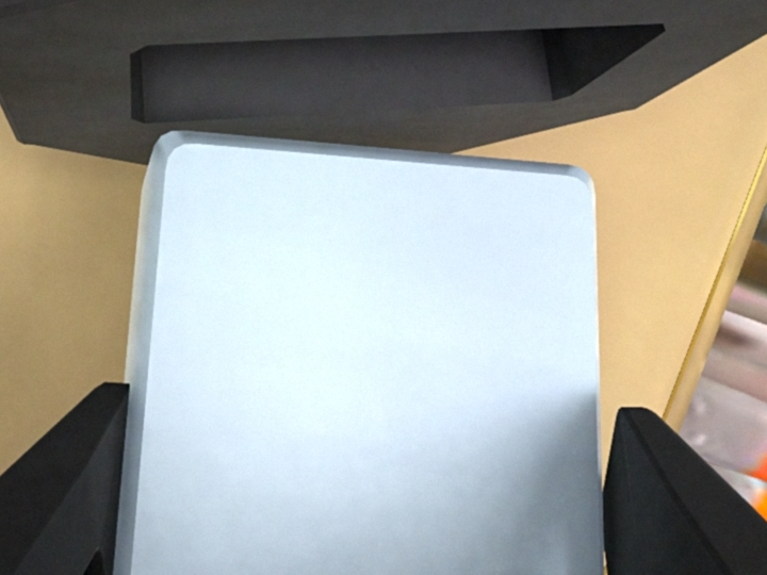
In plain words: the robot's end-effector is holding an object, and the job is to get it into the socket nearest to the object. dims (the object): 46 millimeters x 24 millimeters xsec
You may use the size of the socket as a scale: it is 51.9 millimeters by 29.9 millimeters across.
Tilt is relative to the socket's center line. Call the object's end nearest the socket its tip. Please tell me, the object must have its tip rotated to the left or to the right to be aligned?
To the left.
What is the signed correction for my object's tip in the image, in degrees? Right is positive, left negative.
-8°
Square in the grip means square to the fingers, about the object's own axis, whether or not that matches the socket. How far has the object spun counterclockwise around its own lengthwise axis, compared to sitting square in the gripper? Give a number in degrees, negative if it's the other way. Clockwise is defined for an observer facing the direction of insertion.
-13
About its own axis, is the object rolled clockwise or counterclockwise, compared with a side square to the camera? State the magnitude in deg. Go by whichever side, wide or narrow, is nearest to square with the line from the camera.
13 degrees clockwise
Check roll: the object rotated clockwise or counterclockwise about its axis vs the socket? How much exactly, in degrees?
2 degrees clockwise
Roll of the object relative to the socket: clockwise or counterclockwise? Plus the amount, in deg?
2 degrees clockwise
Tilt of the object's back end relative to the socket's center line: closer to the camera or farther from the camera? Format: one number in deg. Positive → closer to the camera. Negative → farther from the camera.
1
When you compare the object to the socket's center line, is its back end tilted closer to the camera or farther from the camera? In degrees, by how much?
1 degree closer
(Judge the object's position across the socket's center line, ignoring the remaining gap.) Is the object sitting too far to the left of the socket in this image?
Yes
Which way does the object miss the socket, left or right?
left
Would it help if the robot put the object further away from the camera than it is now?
No
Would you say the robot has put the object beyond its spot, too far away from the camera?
Yes
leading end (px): (359, 162)
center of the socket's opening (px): (382, 77)
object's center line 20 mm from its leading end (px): (352, 349)
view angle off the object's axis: 79 degrees
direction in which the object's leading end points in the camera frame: [0.04, -0.96, 0.28]
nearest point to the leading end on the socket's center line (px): (389, 144)
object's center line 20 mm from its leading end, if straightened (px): (379, 349)
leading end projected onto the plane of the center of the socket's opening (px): (353, 99)
